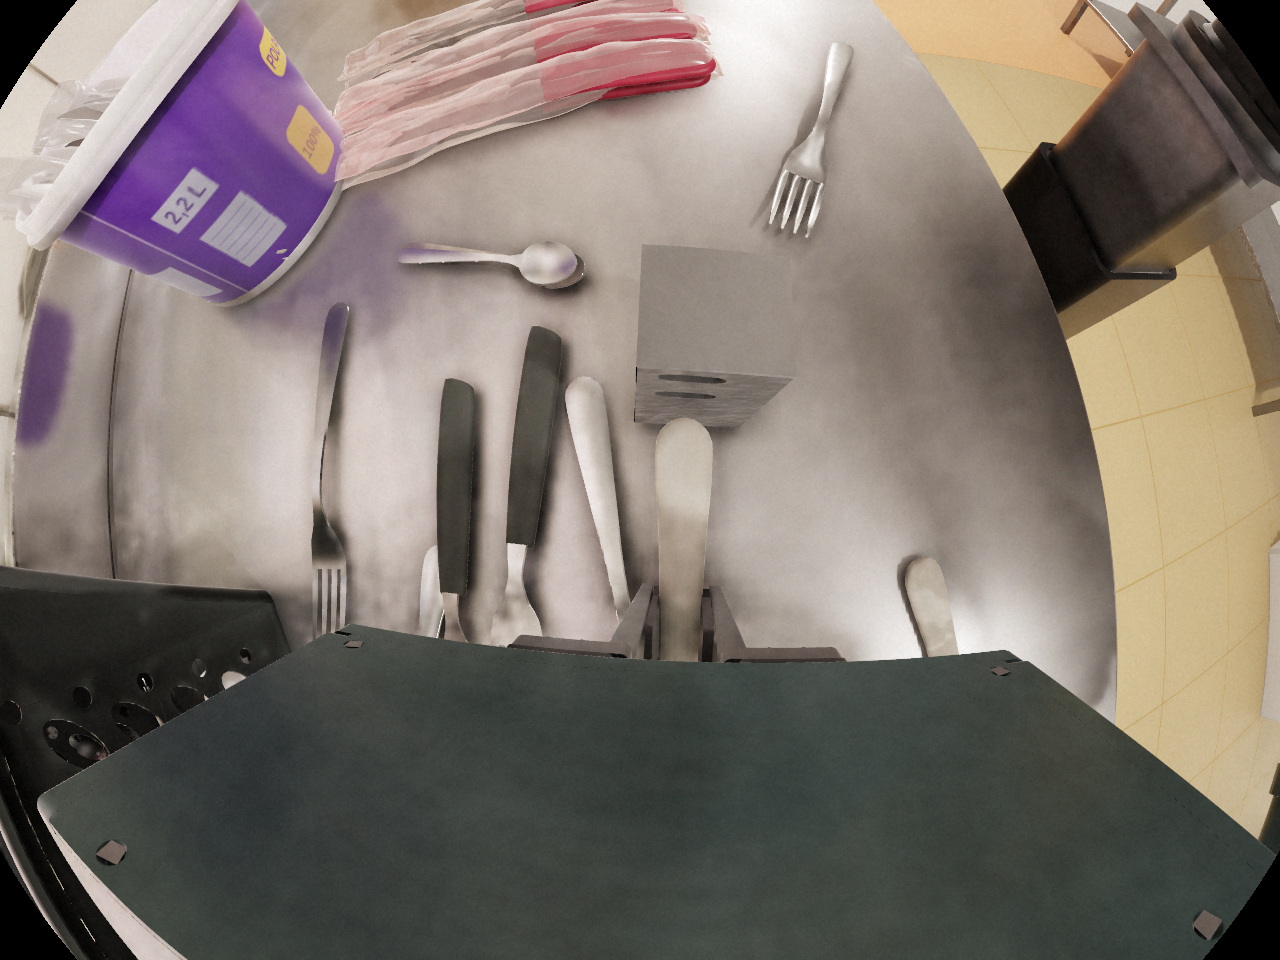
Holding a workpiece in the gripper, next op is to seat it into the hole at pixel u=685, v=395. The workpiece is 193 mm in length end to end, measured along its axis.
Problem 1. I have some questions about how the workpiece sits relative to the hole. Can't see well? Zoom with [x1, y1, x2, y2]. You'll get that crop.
[540, 280, 850, 590]
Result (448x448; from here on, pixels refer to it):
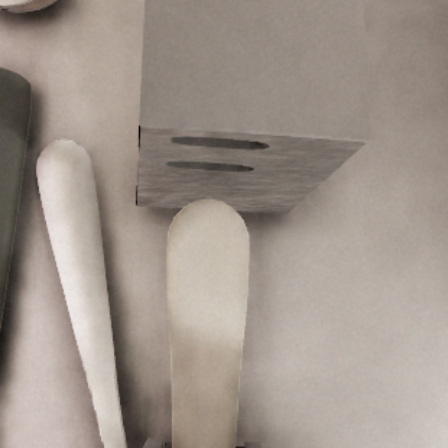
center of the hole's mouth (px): (209, 166)
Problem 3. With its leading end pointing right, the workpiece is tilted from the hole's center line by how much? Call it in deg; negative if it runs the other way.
-1
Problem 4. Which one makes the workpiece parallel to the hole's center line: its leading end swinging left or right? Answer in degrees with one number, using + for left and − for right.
-1
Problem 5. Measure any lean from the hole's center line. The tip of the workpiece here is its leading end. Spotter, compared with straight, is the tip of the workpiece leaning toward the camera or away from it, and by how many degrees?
Toward the camera, 3°
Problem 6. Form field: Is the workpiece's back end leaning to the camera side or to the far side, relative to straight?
The back end leans 3° to the far side.
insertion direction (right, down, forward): [0.04, -1.00, 0.09]
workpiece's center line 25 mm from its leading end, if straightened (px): (205, 306)
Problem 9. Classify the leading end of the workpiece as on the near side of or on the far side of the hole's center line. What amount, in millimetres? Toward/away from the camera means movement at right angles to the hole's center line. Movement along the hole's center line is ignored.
6.9 mm to the far side
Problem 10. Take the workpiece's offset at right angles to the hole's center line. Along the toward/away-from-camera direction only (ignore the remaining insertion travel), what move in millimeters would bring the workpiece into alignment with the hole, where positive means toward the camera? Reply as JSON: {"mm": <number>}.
{"mm": 6.9}
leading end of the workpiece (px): (209, 199)
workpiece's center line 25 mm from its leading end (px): (207, 306)
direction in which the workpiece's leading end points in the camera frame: [0.02, -1.00, 0.03]
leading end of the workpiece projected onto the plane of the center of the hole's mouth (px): (209, 173)
